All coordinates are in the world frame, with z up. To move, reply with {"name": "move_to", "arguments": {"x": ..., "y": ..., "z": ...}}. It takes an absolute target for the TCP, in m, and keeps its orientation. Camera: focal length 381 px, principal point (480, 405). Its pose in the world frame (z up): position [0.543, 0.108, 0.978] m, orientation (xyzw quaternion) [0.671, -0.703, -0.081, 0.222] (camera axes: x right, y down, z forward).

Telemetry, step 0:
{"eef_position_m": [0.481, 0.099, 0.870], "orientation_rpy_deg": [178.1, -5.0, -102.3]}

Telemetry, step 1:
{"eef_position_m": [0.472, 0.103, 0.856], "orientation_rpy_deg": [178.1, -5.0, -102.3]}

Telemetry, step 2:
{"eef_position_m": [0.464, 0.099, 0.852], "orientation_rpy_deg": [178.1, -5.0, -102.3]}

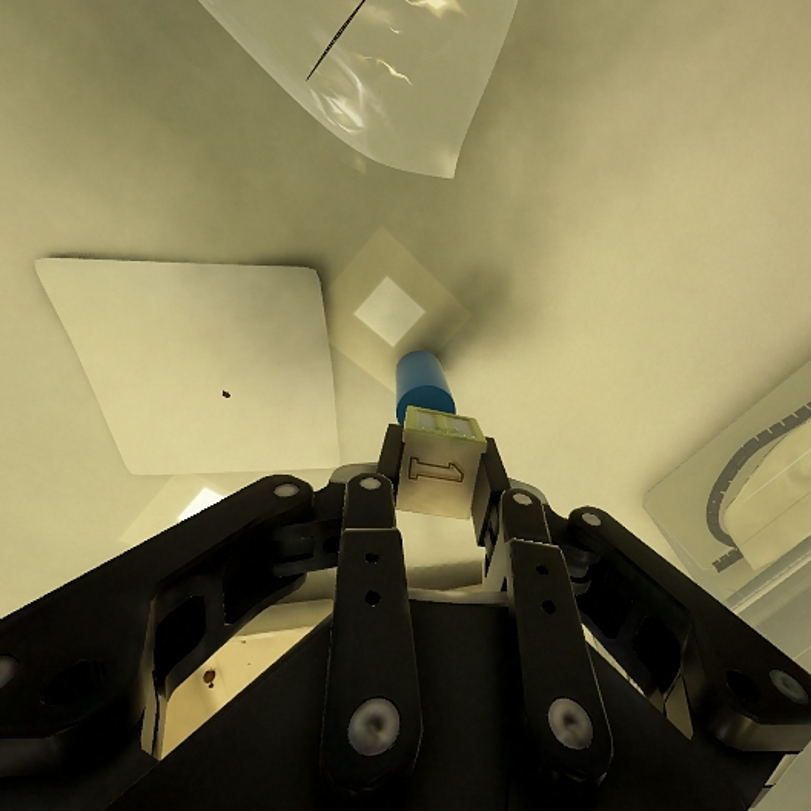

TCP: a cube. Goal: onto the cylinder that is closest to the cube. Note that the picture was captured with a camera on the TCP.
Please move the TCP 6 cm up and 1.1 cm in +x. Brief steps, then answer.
Now at [0.464, 0.099, 0.852]
Move by [0.011, 0.000, 0.060]
x: 0.464 + 0.011 = 0.475
y: 0.099 + 0.000 = 0.099
z: 0.852 + 0.060 = 0.912
Answer: {"name": "move_to", "arguments": {"x": 0.475, "y": 0.099, "z": 0.912}}

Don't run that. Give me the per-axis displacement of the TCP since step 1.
[-0.008, -0.004, -0.004]

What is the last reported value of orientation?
[178.1, -5.0, -102.3]

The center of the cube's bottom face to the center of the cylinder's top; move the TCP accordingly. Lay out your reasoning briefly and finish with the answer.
Now at [0.464, 0.099, 0.852]
Move by [0.002, 0.002, -0.028]
x: 0.464 + 0.002 = 0.466
y: 0.099 + 0.002 = 0.101
z: 0.852 - 0.028 = 0.824
Answer: {"name": "move_to", "arguments": {"x": 0.466, "y": 0.101, "z": 0.824}}
